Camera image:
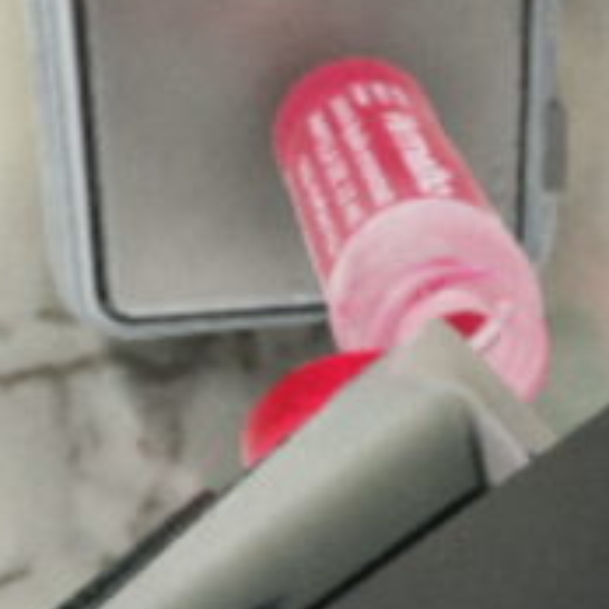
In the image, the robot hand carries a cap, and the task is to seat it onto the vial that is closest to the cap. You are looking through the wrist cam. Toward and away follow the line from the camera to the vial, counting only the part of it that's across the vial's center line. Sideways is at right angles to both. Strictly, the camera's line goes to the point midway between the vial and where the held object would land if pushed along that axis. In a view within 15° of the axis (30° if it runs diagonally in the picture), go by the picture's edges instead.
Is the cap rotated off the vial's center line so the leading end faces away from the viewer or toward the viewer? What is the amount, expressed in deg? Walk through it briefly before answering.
Leading end at x=351, y=432
10 mm back along its center line: x=380, y=530
If it were straight, that would be at x=373, y=504
The difference has a component of 29.0 px away from the viewer
At about 12.44 px/mm, that's 29.0 / 12.44 = 2.3 mm
Its back end leans asin(2.3 / 10) = 13° that way, so its leading end points toward the viewer
Answer: 13 degrees toward

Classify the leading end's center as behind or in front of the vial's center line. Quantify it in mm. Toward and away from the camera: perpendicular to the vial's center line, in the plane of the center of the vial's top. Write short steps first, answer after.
Leading end at x=351, y=432, vial at x=460, y=364
Gap along the axis ≈ 19.5 mm
Pushed straight on, it lands at x=315, y=319
Its miss has a component of 95.2 px toward the viewer
Scale that way ≈ 10.51 px/mm
Offset = 95.2 / 10.51 = 9.1 mm
Answer: 9.1 mm in front

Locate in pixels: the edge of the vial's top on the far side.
x=488, y=438

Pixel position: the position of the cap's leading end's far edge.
x=382, y=503

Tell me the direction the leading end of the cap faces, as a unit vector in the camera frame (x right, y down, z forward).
[-0.15, -0.62, 0.77]
